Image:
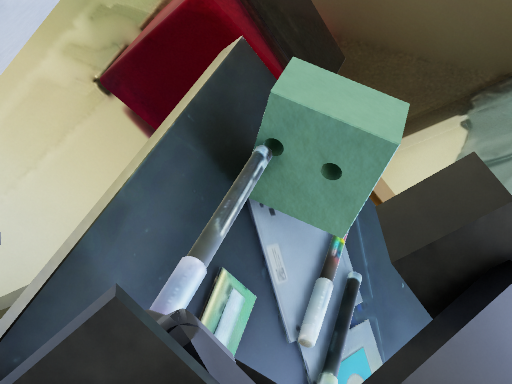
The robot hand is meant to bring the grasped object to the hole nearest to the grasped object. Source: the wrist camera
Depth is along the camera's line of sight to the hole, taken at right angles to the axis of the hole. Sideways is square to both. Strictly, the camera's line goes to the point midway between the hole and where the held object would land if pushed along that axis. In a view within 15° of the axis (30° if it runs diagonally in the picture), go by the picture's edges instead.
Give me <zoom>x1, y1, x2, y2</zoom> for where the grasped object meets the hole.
<zoom>220, 120, 320, 220</zoom>
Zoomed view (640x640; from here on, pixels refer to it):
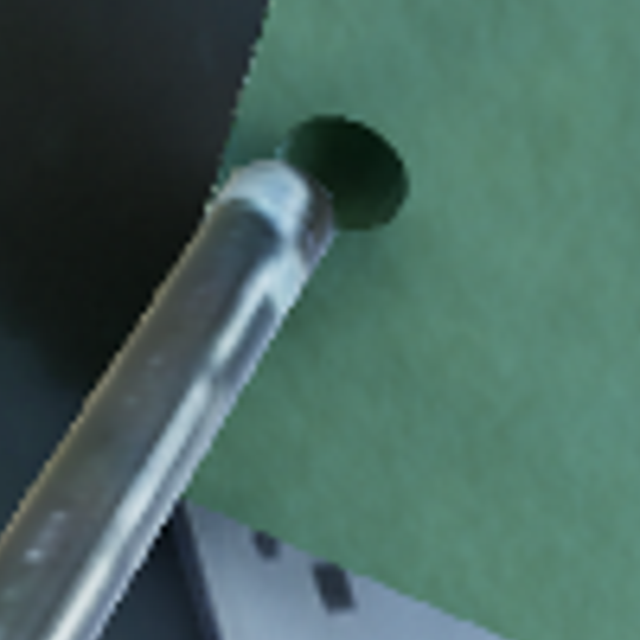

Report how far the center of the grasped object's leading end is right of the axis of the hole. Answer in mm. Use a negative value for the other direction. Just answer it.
-3.4

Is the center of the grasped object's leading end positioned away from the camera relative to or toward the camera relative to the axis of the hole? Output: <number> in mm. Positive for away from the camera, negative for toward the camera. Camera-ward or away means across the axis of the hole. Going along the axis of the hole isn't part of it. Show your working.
Leading end at x=281, y=207, hole at x=342, y=174
Gap along the axis ≈ 3.1 mm
Pushed straight in, it lands at x=292, y=188
Its miss has a component of 36.7 px away from the camera
Scale that way ≈ 8.14 px/mm
Offset = 36.7 / 8.14 = 4.5 mm
Final answer: 4.5

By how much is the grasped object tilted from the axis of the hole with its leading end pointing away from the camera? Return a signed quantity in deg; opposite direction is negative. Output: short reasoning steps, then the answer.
Leading end at x=281, y=207
50 mm back along its center line: x=77, y=539
If it were straight, that would be at x=77, y=564
The difference has a component of 21.1 px toward the camera
At about 8.02 px/mm, that's 21.1 / 8.02 = 2.6 mm
Its rear end leans asin(2.6 / 50) = 3° that way, so its leading end points away from the camera
Final answer: 3

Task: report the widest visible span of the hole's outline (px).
140 px

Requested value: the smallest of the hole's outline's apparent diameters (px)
105 px

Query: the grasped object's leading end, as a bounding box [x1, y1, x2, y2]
[226, 156, 337, 256]

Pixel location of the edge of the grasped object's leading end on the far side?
x=259, y=247

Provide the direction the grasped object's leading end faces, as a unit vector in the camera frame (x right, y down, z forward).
[0.34, -0.60, 0.73]
